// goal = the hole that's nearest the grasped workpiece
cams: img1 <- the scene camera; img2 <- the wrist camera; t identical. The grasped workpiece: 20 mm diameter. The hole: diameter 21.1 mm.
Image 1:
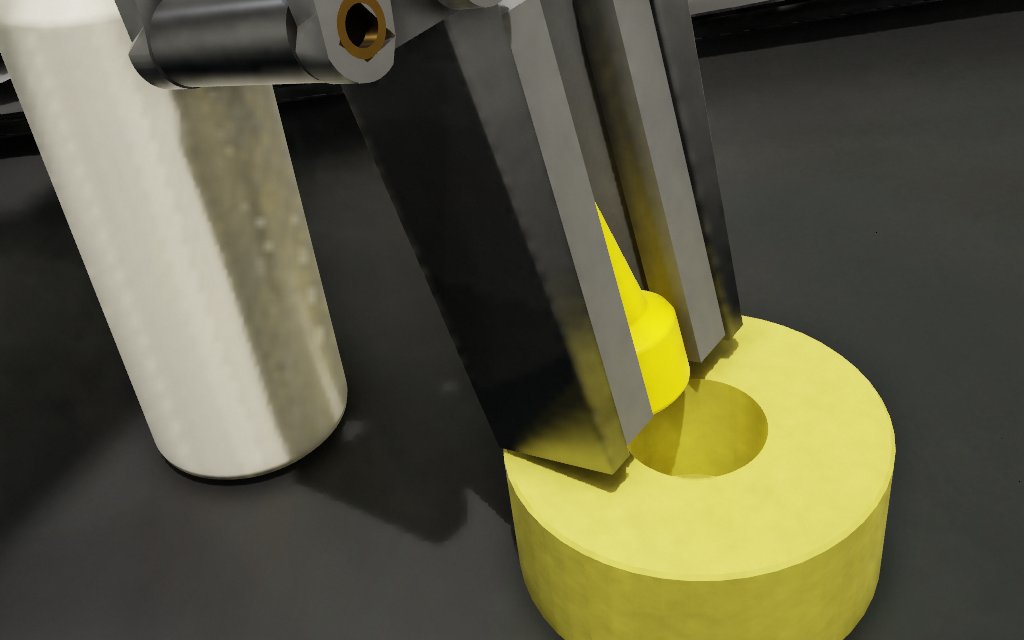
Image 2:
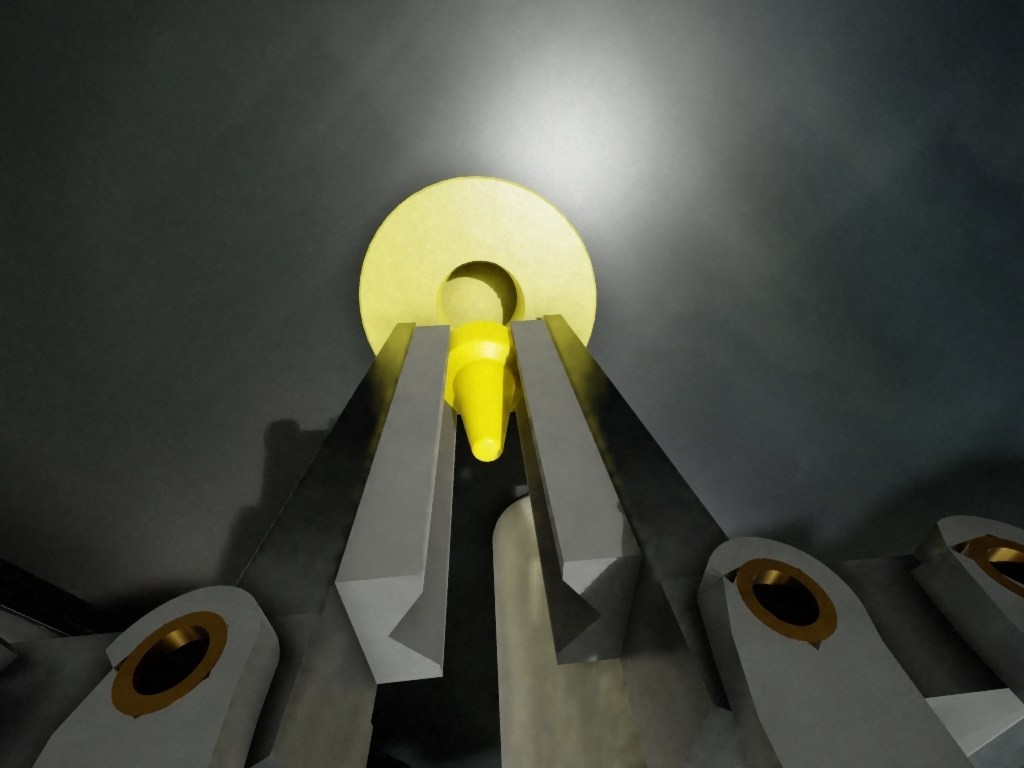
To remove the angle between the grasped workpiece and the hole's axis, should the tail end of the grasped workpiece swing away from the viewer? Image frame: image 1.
No
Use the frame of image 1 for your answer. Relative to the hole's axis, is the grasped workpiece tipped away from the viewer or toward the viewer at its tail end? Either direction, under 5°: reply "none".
Away
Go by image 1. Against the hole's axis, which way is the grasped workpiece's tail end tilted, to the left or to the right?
Left
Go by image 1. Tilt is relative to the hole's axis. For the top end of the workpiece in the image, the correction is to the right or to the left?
right
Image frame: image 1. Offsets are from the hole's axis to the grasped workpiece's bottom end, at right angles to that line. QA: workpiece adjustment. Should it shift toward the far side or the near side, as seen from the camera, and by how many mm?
Near side, 6.6 mm
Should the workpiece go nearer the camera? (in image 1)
Yes
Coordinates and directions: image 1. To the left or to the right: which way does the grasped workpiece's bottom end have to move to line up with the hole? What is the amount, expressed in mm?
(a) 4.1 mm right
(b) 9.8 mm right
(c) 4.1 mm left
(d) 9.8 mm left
b
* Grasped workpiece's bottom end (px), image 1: x=624, y=387
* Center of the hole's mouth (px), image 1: x=693, y=426
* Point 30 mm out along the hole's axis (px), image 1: x=691, y=255
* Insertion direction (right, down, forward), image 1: [0.11, 0.79, 0.60]
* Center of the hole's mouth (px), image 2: x=480, y=307
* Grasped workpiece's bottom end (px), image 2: x=482, y=358
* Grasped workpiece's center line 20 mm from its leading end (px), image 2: x=485, y=404
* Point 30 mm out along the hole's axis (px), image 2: x=482, y=329
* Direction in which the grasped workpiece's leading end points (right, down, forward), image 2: [-0.09, -0.51, 0.85]
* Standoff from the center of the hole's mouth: 2.1 mm
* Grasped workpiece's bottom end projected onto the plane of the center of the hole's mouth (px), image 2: x=482, y=356
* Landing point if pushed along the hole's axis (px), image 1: x=625, y=398
